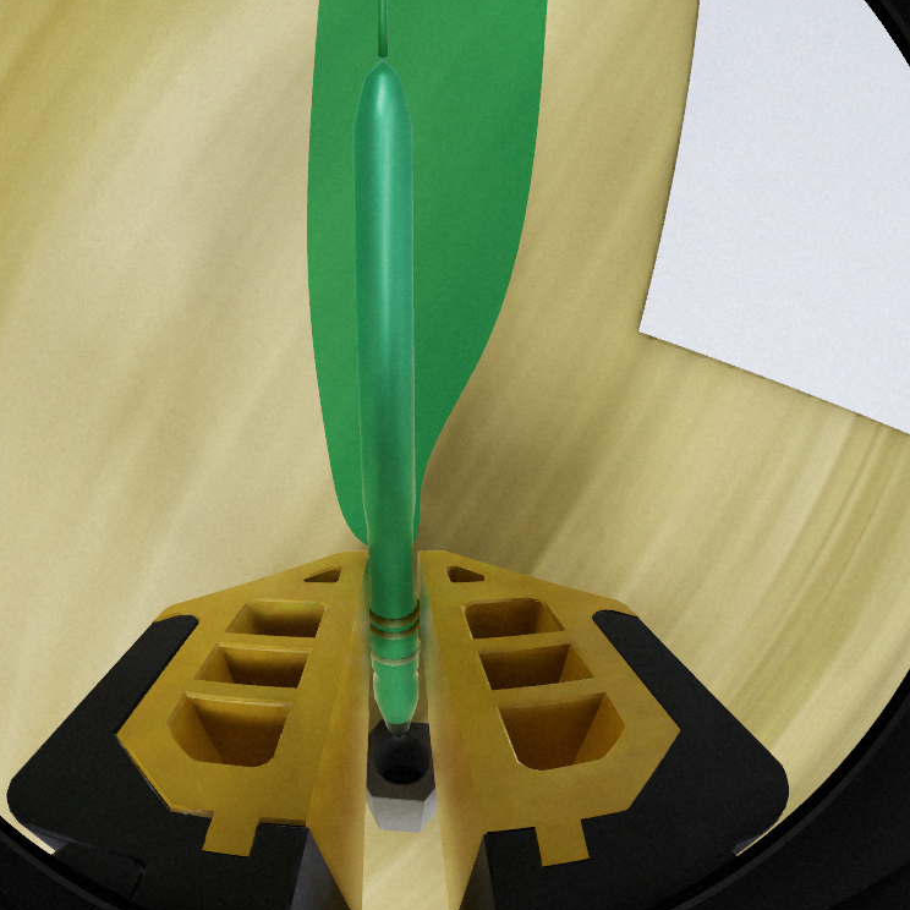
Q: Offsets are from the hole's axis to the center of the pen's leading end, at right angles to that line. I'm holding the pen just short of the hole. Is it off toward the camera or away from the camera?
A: It's off away from the camera.
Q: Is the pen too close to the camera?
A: No.
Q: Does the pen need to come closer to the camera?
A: Yes.
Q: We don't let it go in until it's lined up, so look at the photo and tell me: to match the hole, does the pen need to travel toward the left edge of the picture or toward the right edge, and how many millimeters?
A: Toward the right edge, 0.6 mm
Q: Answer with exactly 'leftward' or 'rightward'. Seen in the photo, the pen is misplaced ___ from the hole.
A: leftward
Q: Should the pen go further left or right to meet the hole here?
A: right
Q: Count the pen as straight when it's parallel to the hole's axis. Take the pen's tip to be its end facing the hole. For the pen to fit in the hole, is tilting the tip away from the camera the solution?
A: Yes
